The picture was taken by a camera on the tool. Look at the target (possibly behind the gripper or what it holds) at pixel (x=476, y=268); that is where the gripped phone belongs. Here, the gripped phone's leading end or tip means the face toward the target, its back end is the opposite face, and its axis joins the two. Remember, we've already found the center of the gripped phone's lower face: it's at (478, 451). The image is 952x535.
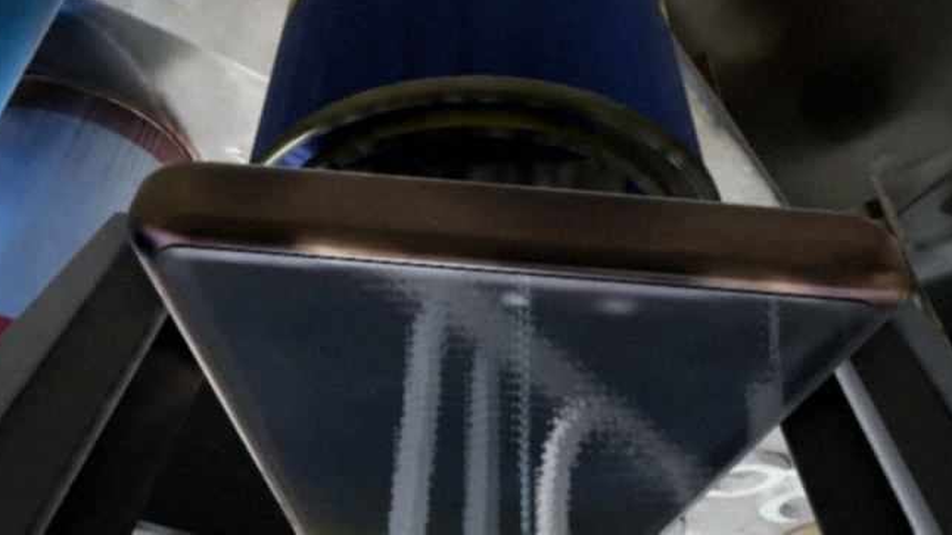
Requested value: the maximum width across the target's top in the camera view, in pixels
500 px

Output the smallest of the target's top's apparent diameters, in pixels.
283 px

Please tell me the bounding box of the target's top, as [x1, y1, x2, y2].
[226, 89, 726, 373]

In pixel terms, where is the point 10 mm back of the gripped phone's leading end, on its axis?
(474, 505)

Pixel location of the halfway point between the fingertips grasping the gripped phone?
(500, 246)

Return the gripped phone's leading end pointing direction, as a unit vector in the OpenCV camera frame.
[0.06, -0.80, 0.60]

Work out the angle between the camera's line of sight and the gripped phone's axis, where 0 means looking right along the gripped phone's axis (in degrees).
71 degrees

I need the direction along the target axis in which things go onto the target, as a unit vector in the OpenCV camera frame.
[0.00, -0.80, 0.61]

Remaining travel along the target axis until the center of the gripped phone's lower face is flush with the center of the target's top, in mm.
42.8 mm

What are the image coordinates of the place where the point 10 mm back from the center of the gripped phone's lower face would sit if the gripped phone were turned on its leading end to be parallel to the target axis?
(478, 506)

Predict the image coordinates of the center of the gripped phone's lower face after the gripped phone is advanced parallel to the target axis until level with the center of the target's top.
(477, 264)

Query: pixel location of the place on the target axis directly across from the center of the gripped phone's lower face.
(475, 454)

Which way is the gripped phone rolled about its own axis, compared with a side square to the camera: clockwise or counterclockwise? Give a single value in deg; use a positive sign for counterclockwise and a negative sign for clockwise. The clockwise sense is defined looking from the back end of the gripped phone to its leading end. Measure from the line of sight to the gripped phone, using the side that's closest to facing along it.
-2

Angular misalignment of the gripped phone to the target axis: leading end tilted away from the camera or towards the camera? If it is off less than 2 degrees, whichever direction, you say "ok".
ok

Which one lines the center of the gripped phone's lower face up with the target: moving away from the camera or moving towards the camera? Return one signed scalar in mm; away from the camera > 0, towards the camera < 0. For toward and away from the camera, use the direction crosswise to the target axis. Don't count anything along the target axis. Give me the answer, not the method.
1.6

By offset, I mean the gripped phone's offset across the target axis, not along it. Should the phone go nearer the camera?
No

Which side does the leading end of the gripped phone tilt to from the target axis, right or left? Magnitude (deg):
right, 3 degrees

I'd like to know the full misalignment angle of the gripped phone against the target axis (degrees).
3 degrees
